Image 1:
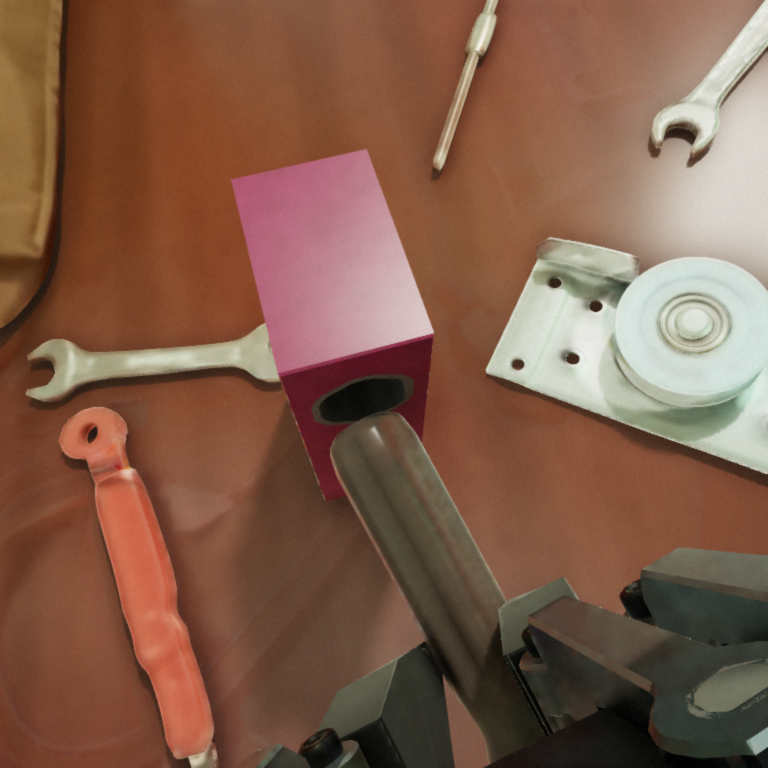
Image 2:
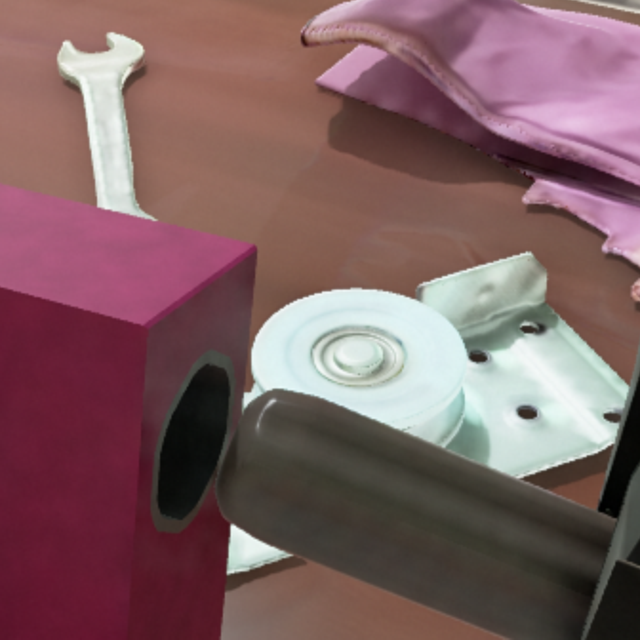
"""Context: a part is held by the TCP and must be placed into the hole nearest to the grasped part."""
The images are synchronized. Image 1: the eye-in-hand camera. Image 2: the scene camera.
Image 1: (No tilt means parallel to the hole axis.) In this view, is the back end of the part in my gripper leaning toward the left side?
No
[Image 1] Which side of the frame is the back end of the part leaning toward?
Right
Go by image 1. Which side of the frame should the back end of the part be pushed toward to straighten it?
Left
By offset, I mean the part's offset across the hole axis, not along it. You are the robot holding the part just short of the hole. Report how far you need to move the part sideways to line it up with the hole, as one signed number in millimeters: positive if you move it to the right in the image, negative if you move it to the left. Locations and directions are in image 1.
+2.5 mm
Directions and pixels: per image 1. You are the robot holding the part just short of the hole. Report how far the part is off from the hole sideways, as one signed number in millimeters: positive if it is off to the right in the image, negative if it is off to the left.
-2.5 mm
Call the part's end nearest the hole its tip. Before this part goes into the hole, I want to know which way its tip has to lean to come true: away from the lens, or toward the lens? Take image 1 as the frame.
Away from the lens
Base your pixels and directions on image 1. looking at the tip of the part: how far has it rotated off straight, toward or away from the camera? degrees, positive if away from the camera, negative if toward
-15°
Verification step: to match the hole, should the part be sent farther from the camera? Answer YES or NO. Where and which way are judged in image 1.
YES
